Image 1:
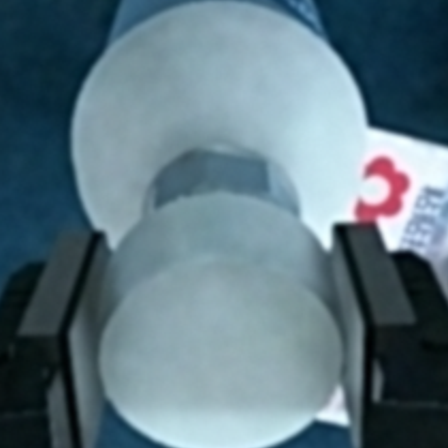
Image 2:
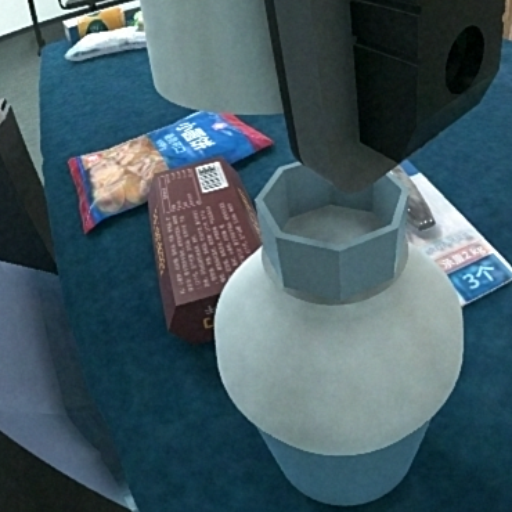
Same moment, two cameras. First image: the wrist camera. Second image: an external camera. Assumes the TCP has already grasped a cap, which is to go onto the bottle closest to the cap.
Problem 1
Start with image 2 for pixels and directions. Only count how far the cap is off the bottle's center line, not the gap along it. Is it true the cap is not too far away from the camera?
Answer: Yes
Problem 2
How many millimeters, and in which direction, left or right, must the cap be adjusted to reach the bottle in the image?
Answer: 7.9 mm, right
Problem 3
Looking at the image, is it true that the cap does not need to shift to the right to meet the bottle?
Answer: No
